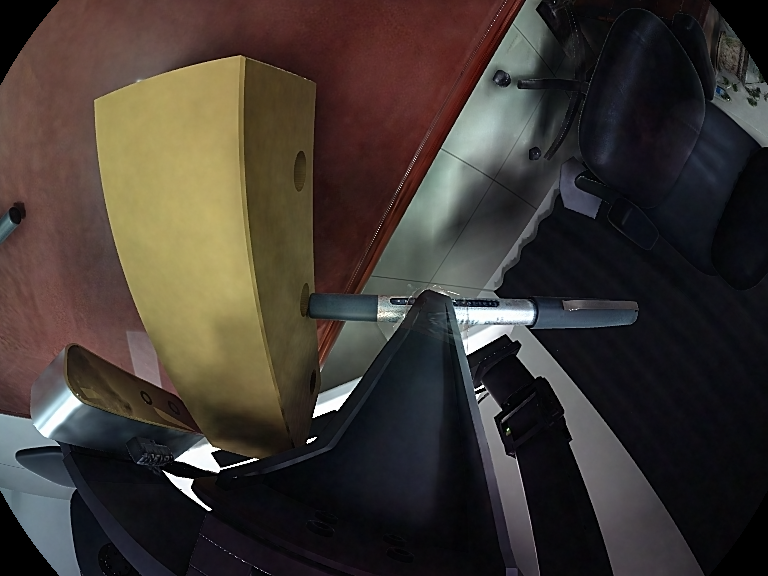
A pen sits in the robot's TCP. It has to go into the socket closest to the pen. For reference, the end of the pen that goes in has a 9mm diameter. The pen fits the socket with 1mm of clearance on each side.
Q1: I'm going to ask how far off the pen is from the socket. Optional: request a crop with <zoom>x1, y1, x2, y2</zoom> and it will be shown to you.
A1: <zoom>260, 230, 400, 370</zoom>
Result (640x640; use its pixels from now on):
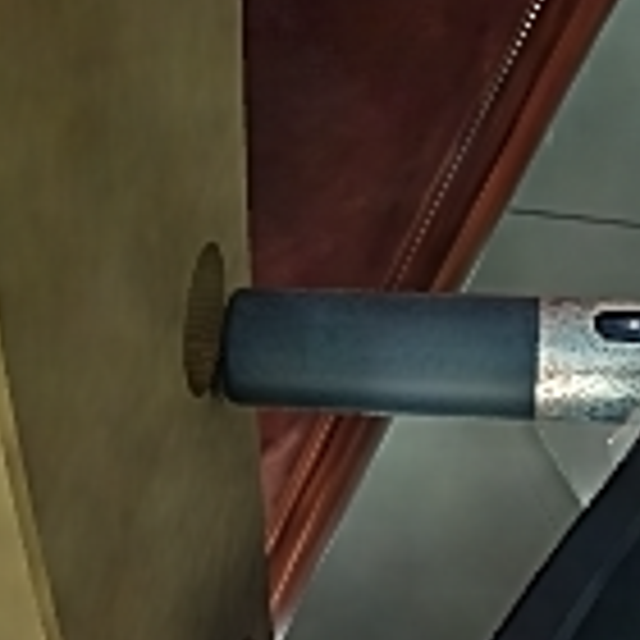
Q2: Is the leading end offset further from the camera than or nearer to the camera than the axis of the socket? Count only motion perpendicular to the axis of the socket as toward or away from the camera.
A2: further
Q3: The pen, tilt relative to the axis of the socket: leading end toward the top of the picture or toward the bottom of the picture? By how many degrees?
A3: down, 3°
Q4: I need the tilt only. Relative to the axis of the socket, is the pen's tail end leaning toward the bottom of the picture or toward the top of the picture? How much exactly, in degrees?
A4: up, 3°
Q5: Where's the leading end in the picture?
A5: (229, 345)
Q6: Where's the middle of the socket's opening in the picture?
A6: (205, 319)
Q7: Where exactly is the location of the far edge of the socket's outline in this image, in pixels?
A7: (223, 322)
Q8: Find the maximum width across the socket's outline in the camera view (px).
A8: 157 px
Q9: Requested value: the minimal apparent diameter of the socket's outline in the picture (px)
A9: 39 px
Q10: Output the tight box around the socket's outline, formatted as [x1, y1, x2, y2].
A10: [183, 241, 225, 397]
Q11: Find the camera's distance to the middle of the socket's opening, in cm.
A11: 9.7 cm
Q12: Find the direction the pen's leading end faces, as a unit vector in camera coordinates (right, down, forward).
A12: [-1.00, -0.04, -0.04]
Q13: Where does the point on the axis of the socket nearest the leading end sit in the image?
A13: (220, 321)
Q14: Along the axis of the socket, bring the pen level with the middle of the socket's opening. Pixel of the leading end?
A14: (215, 344)
